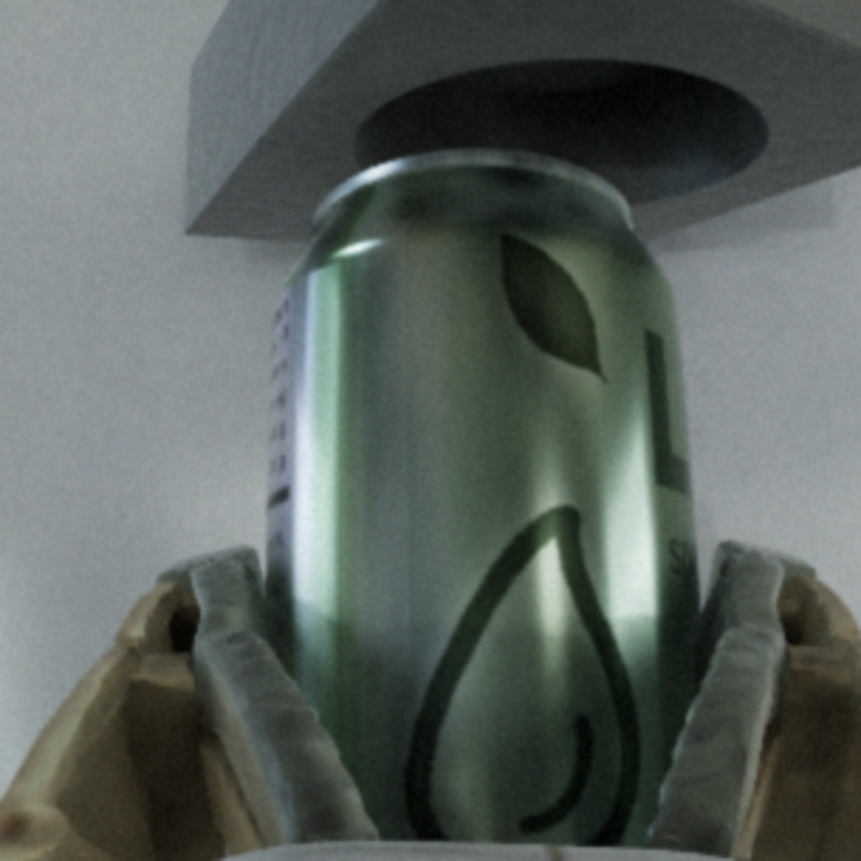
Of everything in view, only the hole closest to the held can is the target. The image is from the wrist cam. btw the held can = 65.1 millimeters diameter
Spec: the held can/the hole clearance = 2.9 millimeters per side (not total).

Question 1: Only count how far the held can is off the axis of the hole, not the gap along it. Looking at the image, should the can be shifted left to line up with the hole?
No

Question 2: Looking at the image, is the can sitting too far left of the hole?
Yes

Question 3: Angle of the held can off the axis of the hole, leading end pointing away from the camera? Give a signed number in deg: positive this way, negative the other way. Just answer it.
11

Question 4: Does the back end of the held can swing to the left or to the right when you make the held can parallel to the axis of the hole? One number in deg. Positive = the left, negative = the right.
1

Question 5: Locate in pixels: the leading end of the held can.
[471, 229]

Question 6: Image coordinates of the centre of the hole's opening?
[561, 149]

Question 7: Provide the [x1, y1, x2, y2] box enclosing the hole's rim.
[353, 59, 768, 211]

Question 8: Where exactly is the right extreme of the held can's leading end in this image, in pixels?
[631, 224]

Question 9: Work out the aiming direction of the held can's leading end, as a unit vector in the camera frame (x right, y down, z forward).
[-0.02, -0.99, 0.16]

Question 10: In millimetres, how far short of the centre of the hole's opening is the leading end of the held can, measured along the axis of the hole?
14.6 mm

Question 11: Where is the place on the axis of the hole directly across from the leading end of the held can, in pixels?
[565, 229]

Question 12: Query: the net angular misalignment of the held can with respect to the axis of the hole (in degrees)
11
